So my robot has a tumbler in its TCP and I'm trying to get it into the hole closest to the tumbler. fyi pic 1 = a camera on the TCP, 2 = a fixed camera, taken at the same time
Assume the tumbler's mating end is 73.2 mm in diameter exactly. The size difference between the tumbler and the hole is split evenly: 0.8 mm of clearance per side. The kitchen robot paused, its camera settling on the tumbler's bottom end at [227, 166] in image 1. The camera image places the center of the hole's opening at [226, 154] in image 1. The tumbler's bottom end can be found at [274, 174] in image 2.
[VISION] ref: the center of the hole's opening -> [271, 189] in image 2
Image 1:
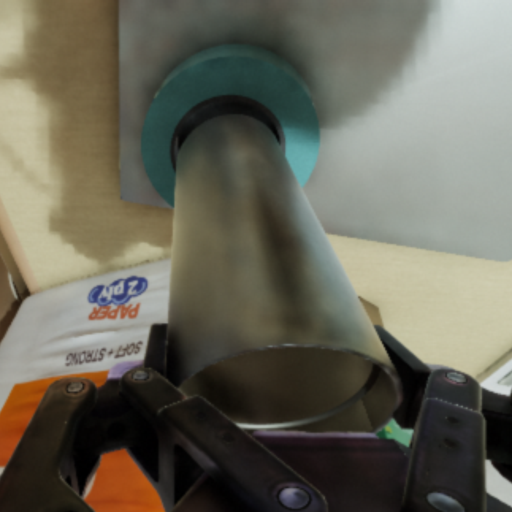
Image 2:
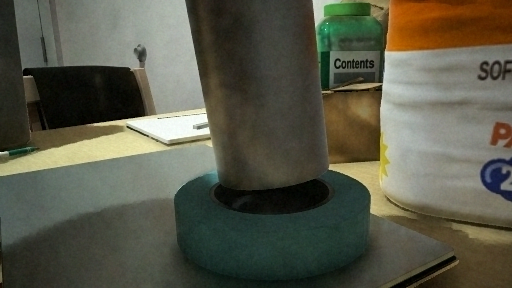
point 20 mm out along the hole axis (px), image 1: [224, 168]
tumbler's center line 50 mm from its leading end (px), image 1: [235, 203]
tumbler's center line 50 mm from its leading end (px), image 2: [263, 98]
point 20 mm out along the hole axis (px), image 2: [270, 160]
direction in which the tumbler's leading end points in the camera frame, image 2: [0.15, 0.98, 0.15]
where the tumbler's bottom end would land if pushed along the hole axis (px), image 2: [274, 187]
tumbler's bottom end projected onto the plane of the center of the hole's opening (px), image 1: [228, 159]
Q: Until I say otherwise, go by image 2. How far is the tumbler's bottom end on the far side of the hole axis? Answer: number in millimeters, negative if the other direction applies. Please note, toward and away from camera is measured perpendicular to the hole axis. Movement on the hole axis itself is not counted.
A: 3.9
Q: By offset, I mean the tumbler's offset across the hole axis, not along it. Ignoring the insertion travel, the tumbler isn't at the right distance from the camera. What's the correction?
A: Bring it closer to the camera.
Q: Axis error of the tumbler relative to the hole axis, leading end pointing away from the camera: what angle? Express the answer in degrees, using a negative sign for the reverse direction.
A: -4
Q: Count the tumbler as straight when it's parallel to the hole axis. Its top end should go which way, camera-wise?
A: Toward the camera.
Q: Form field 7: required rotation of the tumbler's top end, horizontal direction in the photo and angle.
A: Right, 7°
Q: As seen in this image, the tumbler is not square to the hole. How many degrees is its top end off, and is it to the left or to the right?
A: 7 degrees, to the left
